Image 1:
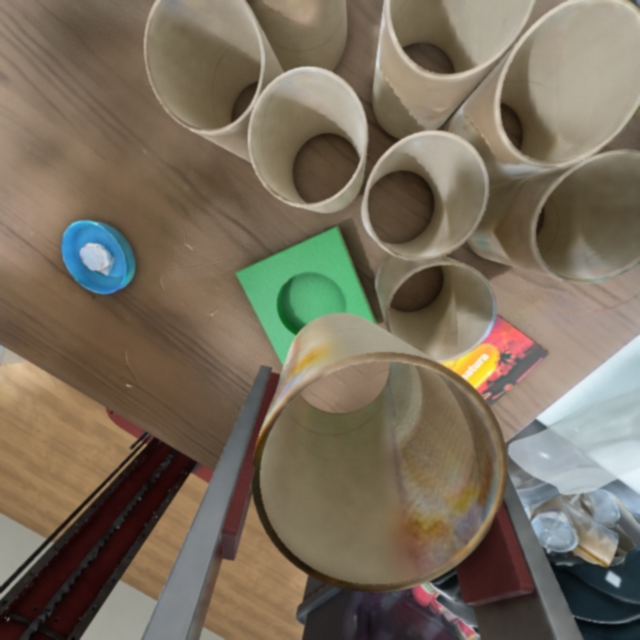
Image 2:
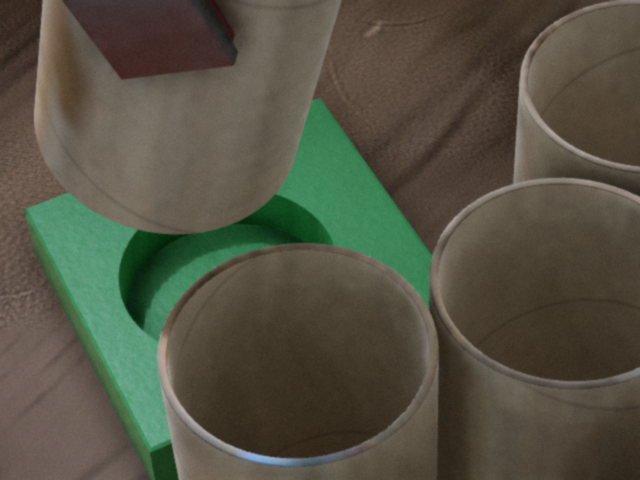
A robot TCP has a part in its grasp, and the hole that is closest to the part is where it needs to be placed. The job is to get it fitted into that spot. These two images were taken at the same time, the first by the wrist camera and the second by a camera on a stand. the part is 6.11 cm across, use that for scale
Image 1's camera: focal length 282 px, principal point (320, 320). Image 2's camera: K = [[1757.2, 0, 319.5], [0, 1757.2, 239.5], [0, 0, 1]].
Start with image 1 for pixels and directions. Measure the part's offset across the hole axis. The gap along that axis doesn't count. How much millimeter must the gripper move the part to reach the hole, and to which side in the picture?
32.1 mm to the left

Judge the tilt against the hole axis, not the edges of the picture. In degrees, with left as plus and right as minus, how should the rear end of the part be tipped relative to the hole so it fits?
+5°

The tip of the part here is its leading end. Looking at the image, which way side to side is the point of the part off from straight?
Left

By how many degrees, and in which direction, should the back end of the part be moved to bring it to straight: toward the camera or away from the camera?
14°, away from the camera
